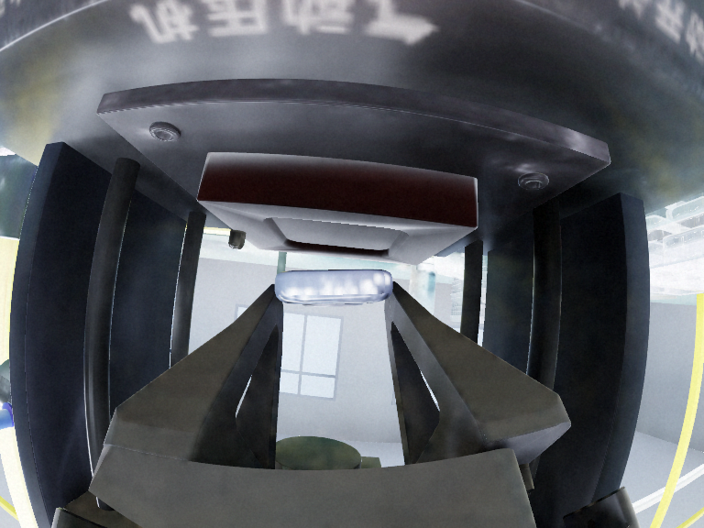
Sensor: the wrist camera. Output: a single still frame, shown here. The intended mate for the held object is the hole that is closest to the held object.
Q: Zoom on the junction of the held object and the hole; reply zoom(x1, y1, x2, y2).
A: zoom(180, 60, 450, 330)
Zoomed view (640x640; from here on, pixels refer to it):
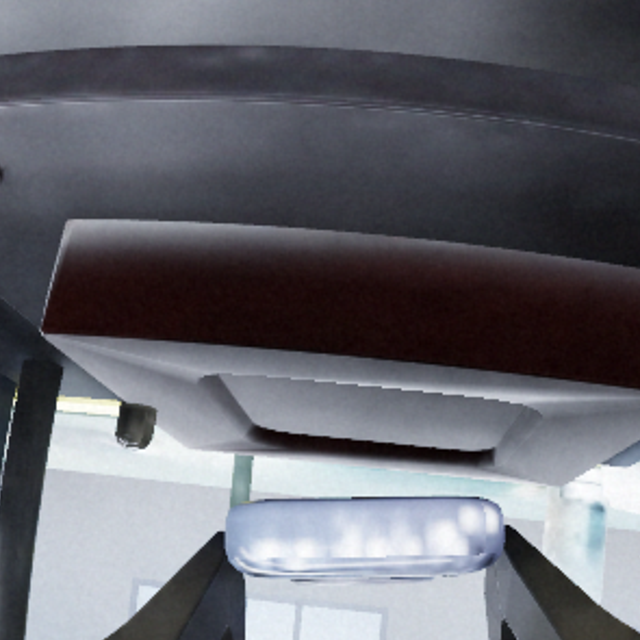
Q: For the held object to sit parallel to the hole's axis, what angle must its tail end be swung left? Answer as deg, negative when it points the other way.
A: 7
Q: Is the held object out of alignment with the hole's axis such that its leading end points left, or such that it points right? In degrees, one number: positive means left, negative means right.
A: 7
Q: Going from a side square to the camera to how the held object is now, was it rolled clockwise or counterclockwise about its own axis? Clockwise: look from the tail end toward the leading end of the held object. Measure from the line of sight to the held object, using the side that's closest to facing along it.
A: Clockwise
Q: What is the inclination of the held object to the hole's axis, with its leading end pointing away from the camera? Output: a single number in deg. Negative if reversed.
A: -1
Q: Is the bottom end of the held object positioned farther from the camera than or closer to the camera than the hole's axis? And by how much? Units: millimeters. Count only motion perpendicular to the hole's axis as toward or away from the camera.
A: 0.4 mm farther
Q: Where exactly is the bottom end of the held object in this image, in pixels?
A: (361, 510)
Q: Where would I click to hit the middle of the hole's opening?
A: (370, 429)
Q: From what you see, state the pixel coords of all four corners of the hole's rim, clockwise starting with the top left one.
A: (183, 369), (556, 406), (496, 471), (249, 446)
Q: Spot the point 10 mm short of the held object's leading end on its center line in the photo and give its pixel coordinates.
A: (363, 574)
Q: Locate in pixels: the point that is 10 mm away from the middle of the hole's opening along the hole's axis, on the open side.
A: (363, 492)
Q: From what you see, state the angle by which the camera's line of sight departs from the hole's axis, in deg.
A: 78
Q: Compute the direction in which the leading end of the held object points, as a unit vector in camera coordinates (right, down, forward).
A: [-0.03, -0.99, 0.12]
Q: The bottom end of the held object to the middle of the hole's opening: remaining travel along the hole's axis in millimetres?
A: 12.8 mm
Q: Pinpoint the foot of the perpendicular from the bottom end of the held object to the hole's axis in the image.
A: (361, 510)
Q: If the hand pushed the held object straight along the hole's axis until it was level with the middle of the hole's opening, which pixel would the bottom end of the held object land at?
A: (370, 430)
